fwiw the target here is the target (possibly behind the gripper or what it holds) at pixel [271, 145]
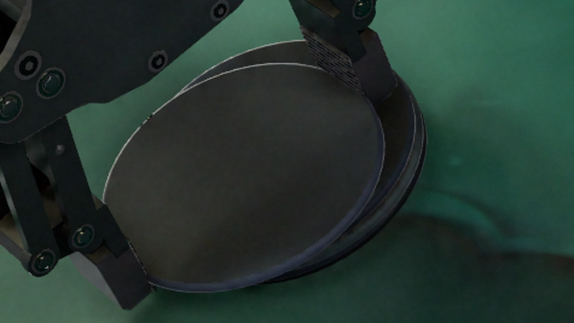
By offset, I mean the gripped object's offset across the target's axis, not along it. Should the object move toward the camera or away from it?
away
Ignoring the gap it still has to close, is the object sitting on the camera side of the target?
Yes
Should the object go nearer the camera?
No
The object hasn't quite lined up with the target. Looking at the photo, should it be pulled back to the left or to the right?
It should be pulled back to the right.
